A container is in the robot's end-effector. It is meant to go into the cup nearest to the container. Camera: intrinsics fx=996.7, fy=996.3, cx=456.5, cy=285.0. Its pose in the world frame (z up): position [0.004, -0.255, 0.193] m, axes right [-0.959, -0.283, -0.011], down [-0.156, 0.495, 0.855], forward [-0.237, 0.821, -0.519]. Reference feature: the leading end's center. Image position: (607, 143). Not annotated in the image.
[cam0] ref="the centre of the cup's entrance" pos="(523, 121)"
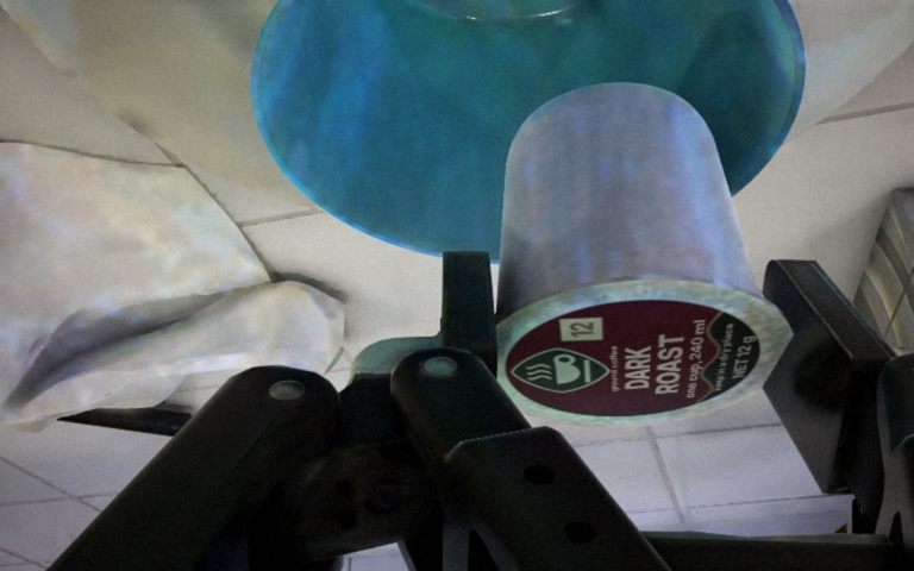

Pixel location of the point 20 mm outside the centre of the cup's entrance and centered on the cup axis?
(526, 211)

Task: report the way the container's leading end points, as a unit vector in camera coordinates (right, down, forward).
[0.00, -0.85, 0.53]

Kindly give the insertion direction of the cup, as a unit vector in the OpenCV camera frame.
[0.01, -0.85, 0.52]

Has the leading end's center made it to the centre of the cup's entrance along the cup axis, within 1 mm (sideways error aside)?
yes

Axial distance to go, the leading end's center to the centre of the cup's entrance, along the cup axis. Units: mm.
1 mm

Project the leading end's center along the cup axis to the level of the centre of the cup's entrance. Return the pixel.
(607, 140)

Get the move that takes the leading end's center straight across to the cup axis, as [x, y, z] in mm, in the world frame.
[16.6, -0.6, 0.0]

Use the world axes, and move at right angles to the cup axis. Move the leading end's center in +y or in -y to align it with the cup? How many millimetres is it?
-y, 1 mm

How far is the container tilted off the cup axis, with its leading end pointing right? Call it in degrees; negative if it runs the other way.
-1

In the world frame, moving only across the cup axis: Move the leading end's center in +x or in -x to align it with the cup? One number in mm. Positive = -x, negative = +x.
-17

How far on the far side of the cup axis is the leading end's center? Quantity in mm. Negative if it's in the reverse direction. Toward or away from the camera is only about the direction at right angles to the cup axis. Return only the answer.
7

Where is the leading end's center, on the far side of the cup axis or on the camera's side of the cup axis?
far side

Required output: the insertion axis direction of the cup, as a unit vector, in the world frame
[0.00, 0.00, -1.00]
